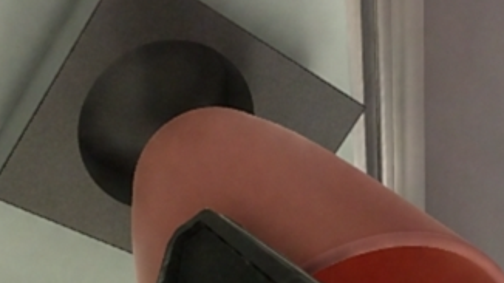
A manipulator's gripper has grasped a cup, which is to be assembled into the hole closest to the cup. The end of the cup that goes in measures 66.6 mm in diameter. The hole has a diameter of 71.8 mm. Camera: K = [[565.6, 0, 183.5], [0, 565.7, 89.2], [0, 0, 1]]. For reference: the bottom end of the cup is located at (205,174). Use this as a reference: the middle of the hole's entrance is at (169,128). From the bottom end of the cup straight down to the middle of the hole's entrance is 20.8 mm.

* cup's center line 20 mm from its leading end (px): (222,200)
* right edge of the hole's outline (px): (254,120)
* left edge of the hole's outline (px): (77,138)
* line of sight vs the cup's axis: 32°
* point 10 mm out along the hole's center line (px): (175,138)
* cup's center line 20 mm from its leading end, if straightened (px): (222,199)
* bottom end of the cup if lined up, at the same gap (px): (183,149)
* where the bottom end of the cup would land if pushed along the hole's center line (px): (189,152)

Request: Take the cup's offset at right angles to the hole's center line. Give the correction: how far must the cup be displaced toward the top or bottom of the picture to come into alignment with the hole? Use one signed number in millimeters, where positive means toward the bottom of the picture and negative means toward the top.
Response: -11 mm

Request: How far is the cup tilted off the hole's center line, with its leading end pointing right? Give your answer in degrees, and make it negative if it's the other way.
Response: 0
